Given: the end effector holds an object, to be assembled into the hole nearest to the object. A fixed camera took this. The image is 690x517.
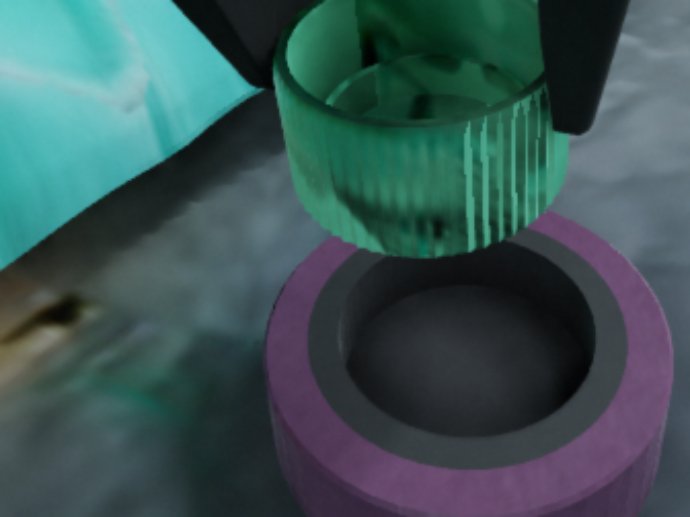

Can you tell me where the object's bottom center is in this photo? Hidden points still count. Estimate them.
(429, 160)
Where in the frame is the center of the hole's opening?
(466, 322)
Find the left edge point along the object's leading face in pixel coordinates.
(295, 165)
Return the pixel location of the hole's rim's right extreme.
(594, 322)
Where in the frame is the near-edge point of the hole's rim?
(469, 437)
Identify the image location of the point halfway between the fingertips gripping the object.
(428, 77)
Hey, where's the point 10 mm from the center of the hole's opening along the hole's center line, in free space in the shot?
(466, 266)
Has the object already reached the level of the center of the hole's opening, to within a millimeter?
no
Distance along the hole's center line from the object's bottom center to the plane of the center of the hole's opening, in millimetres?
28 mm
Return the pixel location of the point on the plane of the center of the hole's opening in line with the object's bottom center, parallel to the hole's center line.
(434, 332)
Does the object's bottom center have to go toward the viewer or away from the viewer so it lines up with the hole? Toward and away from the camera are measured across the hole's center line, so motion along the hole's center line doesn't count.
away
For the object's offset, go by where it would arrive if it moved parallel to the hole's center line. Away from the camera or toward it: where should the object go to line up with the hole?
Away from it
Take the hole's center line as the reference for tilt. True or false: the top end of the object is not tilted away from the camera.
True
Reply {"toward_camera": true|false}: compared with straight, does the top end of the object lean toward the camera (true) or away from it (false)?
{"toward_camera": true}
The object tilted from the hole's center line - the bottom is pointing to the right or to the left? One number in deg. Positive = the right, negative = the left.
2
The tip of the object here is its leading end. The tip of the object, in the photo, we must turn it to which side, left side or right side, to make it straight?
left
